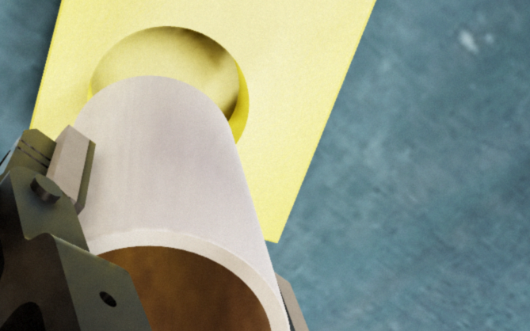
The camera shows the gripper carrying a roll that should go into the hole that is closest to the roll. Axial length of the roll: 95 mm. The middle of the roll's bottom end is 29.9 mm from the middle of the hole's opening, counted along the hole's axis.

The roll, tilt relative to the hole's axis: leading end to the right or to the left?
Right
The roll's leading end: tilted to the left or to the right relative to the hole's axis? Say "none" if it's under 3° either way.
none
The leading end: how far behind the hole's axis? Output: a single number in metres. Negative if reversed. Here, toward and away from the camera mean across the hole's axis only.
0.0053
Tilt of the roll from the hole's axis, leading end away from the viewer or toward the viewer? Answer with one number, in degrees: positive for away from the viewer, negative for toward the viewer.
-1.7
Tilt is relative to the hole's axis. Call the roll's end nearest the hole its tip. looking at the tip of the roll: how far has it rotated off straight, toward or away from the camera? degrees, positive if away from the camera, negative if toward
-1.7°
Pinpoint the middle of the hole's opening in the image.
(168, 104)
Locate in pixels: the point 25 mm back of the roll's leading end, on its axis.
(152, 186)
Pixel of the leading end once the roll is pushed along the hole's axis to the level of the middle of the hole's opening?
(150, 123)
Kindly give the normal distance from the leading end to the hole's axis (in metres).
0.0086 m
